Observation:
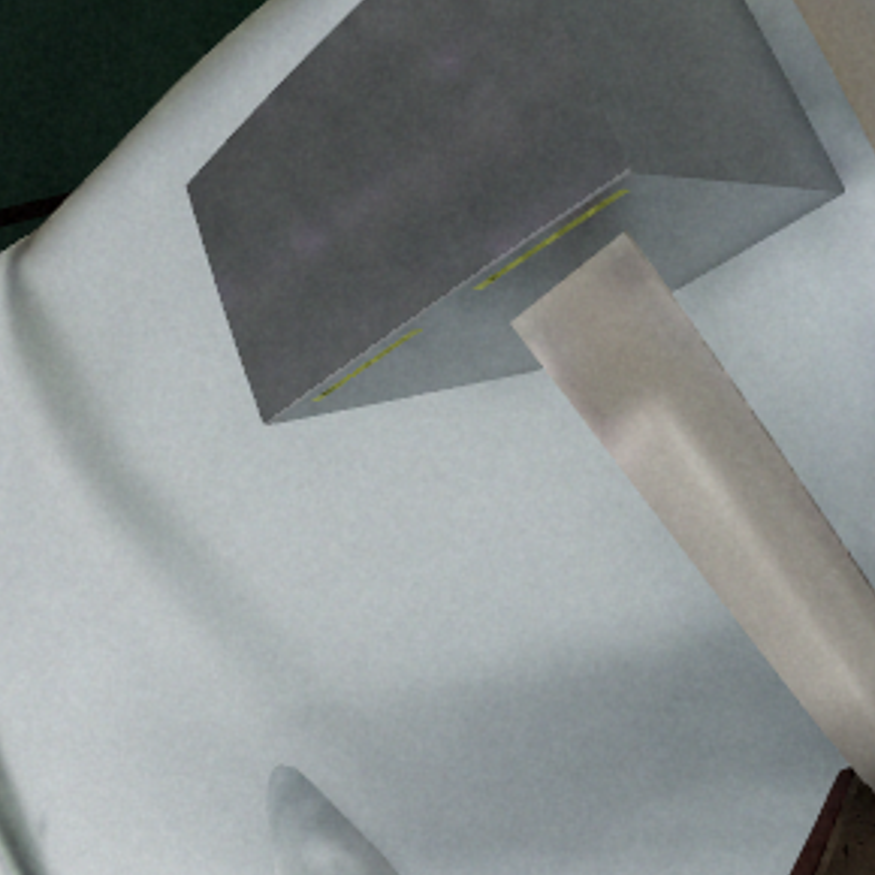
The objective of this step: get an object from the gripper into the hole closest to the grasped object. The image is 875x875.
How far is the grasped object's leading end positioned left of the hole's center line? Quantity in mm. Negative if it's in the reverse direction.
0

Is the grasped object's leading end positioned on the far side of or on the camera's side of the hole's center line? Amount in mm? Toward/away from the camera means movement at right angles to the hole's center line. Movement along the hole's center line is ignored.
0 mm

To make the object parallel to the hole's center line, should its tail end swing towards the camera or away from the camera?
Towards

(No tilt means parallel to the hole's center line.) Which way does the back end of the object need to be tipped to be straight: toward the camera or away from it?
The back end needs to be tipped toward the camera.

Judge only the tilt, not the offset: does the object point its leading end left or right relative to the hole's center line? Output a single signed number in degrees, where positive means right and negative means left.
-13
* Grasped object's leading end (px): [563, 274]
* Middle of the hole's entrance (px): [546, 242]
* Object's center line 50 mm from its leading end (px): [757, 535]
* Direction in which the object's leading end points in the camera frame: [-0.59, -0.80, -0.10]
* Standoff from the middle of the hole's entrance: 6 mm
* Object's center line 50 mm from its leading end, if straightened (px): [705, 588]
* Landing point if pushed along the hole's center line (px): [548, 241]
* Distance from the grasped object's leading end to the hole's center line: 0 mm
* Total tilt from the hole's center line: 19°
